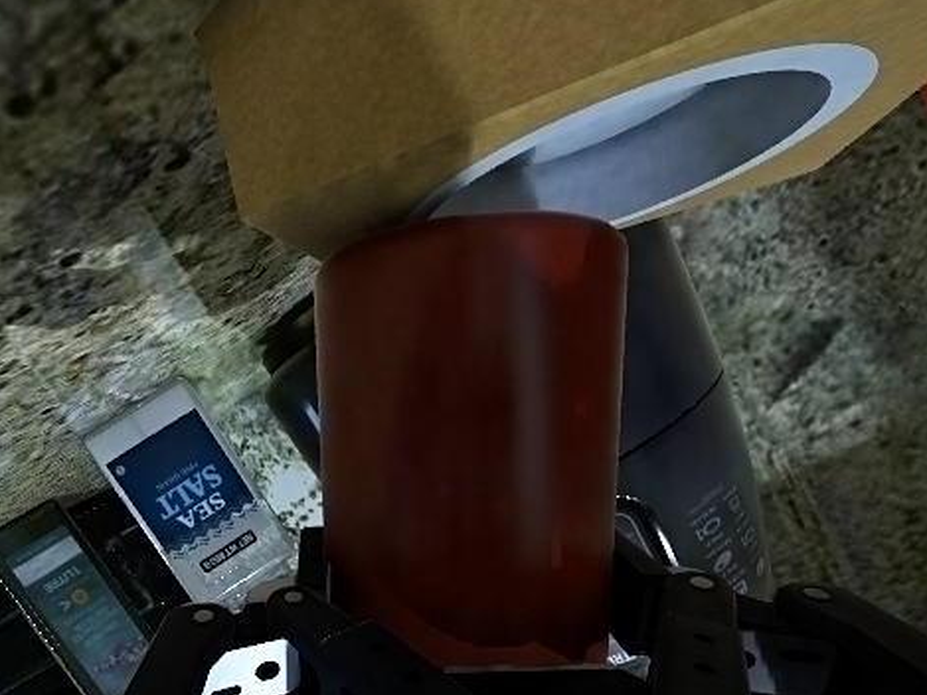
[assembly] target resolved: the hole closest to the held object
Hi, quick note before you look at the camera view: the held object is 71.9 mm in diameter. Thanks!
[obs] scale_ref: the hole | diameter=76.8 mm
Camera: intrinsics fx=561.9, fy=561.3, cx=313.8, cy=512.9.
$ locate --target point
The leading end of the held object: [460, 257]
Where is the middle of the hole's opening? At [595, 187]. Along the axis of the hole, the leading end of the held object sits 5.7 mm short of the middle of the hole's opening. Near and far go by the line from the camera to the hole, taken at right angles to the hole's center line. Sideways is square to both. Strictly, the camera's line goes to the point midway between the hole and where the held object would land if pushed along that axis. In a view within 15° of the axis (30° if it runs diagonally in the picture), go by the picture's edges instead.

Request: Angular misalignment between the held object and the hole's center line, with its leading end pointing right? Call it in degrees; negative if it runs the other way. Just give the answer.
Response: +9
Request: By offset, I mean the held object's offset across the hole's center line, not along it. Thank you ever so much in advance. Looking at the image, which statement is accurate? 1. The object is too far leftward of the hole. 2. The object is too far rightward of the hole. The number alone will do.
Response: 1
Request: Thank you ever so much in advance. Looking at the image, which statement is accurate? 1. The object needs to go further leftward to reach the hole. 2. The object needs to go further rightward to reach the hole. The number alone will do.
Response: 2
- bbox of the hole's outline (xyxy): [421, 70, 829, 253]
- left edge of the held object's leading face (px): [328, 276]
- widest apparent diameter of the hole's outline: 437 px
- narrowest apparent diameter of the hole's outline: 102 px
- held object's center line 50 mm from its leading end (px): [460, 462]
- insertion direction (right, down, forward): [-0.20, -0.97, -0.14]
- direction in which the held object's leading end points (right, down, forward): [-0.04, -0.98, -0.17]
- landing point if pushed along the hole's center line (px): [456, 232]
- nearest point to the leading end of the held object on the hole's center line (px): [598, 214]
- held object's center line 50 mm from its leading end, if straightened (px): [493, 458]
